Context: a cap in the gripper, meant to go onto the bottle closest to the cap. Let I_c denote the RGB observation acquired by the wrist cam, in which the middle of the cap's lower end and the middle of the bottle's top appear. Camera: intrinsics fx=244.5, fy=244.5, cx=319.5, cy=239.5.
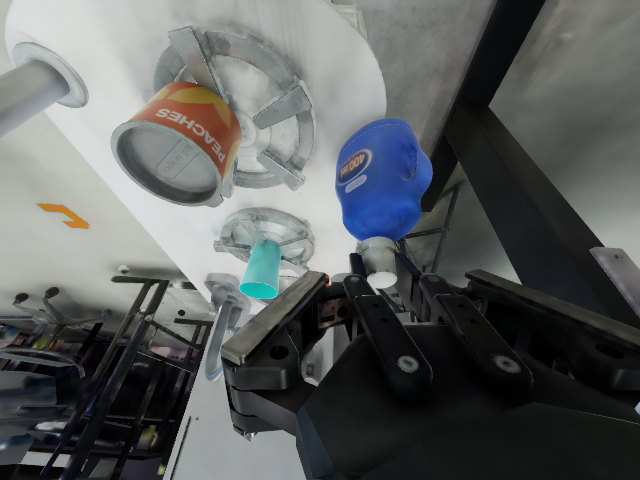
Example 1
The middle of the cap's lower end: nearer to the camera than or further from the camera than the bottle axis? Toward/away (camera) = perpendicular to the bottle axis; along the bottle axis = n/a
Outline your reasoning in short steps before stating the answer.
Leading end at (376, 248), bottle at (386, 238)
Gap along the axis ≈ 4.2 mm
Pushed straight on, it lands at (375, 243)
Its miss has a component of 4.5 px further from the camera
Scale that way ≈ 0.89 px/mm
Offset = 4.5 / 0.89 = 5.1 mm
Answer: further

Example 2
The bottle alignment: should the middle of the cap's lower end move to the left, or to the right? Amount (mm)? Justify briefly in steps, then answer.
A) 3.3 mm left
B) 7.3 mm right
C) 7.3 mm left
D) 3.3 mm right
Leading end at (376, 248), bottle at (386, 238)
Gap along the axis ≈ 4.2 mm
Pushed straight on, it lands at (375, 243)
Its miss has a component of 11.2 px to the left
Scale that way ≈ 1.54 px/mm
Offset = 11.2 / 1.54 = 7.3 mm
Answer: B

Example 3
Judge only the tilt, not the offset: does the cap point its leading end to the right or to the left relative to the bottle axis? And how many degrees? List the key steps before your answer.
Leading end at (376, 248)
20 mm back along its center line: (380, 273)
If it were straight, that would be at (378, 275)
The difference has a component of 1.7 px to the right
At about 1.66 px/mm, that's 1.7 / 1.66 = 1.0 mm
Its rear end leans asin(1.0 / 20) = 3° that way, so its leading end points to the left
Answer: left, 3 degrees

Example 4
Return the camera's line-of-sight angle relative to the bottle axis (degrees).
53 degrees

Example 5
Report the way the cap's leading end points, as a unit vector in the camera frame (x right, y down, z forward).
[0.03, -0.75, 0.66]
